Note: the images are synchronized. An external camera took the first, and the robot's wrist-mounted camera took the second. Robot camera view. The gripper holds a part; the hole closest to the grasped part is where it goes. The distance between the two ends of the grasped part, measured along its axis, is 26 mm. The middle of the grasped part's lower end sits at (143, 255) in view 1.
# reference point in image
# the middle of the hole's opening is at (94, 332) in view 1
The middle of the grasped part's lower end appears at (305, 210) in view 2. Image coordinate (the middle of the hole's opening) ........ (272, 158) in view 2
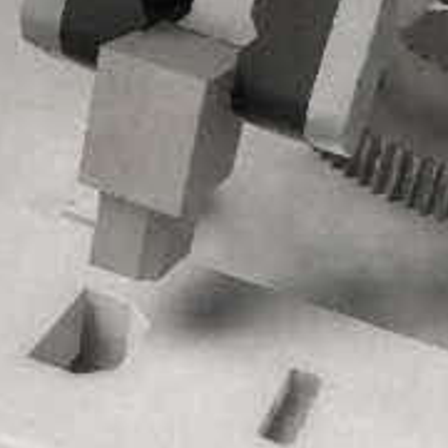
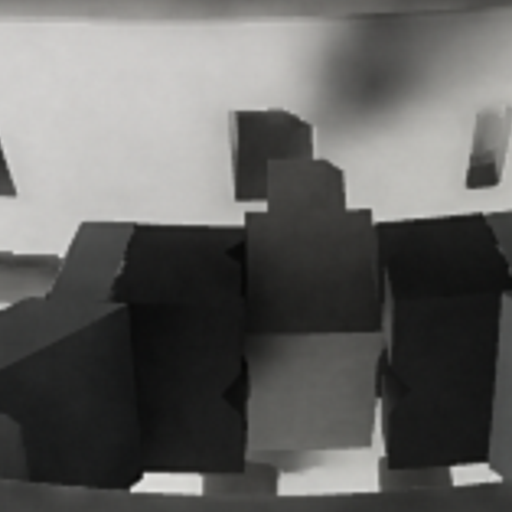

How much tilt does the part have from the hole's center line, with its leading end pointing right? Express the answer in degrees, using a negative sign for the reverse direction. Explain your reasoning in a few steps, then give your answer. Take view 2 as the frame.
Leading end at (305, 210)
20 mm back along its center line: (309, 350)
If it were straight, that would be at (311, 365)
The difference has a component of 1.6 px left
At about 10.33 px/mm, that's 1.6 / 10.33 = 0.2 mm
Its rear end leans asin(0.2 / 20) = 1° that way, so its leading end points right
Final answer: 1
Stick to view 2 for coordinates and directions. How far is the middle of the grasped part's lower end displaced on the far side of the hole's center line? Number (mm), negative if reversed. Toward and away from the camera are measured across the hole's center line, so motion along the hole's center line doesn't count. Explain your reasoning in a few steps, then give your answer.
View 2: leading end at (305, 210), hole at (272, 158)
View 1: leading end at (143, 255), hole at (94, 332)
Let g be the gap along the axis, d the offset away from view 2's camera, and s the offset to the right in view 2
s ≈ 3.6 mm
In view 2 it looks 6.1 mm out along the axis: 0.79 g + 0.61 d - 0.01 s = 6.1
In view 1 it looks 10.5 mm out along the axis: 0.83 g - 0.54 d - 0.17 s = 10.5
Solving: g = 10.8 mm, d = -4.0 mm
Final answer: -4.0
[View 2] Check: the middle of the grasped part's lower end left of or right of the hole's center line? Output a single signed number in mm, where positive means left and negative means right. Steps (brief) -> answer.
Leading end at (305, 210), hole at (272, 158)
Gap along the axis ≈ 10.9 mm
Pushed straight in, it lands at (302, 138)
Its miss has a component of 30.1 px right
Scale that way ≈ 8.31 px/mm
Offset = 30.1 / 8.31 = 3.6 mm
Final answer: -3.6
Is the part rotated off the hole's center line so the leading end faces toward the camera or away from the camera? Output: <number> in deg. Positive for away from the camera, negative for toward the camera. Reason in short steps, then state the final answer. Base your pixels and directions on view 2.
If it were straight, the part would be seen about 55° from end-on
It's seen about 46° from end-on
Its rear end leans 55 - 46 = 9° toward the camera, so its leading end points away from the camera
Final answer: 9
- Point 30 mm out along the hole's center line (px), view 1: (123, 115)
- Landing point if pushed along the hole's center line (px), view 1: (132, 327)
